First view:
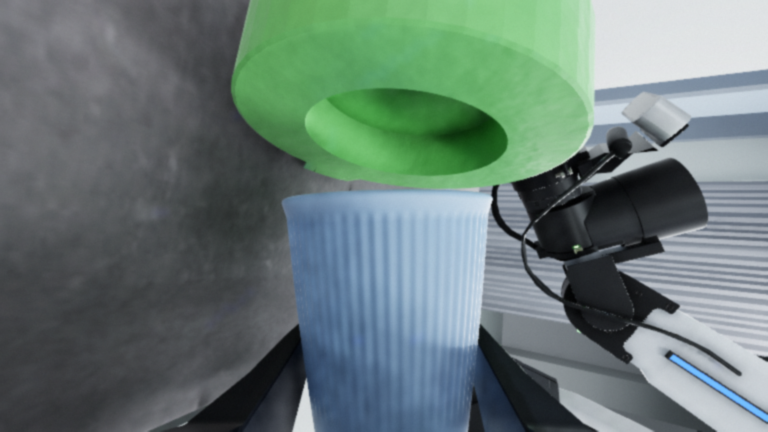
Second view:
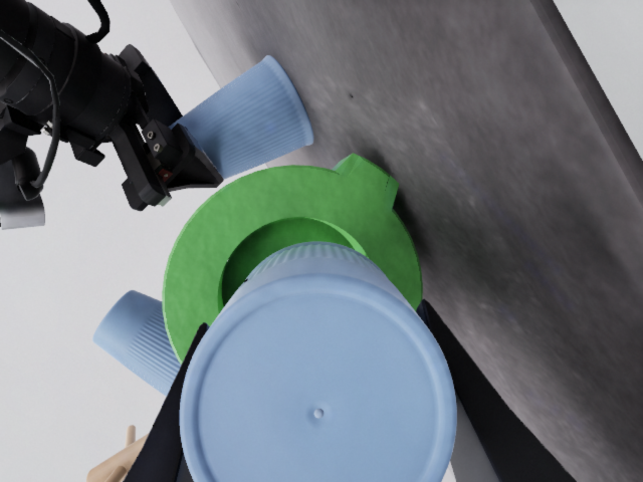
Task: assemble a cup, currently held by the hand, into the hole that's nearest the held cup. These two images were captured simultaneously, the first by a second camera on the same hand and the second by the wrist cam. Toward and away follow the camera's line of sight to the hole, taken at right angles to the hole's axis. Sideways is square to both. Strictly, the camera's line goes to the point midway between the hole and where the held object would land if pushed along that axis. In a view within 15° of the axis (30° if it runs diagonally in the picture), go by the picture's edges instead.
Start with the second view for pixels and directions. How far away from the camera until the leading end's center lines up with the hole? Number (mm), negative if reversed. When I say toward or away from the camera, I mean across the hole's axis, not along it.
-9.8
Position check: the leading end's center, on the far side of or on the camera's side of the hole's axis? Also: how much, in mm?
Far side, 9.8 mm
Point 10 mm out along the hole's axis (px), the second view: (302, 301)
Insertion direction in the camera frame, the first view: [0.13, -0.98, 0.17]
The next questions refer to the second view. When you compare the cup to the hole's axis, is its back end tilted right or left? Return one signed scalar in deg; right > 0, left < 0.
-4
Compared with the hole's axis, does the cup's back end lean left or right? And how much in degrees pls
Left, 4 deg
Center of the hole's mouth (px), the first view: (403, 144)
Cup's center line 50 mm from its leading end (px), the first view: (388, 322)
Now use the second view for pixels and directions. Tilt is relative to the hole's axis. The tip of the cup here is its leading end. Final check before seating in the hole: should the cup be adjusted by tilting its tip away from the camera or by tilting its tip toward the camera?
It should be adjusted by tilting its tip 11° toward the camera.
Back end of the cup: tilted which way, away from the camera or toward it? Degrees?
Toward the camera, 11°
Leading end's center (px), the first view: (386, 199)
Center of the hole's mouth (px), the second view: (300, 297)
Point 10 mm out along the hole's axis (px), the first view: (401, 165)
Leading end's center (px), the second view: (317, 327)
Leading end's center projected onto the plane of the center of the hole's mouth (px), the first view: (395, 135)
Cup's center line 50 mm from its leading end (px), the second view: (318, 350)
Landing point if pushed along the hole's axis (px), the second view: (308, 312)
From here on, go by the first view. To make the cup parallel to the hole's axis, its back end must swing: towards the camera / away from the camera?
Towards
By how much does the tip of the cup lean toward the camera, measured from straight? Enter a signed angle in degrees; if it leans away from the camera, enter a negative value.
9°
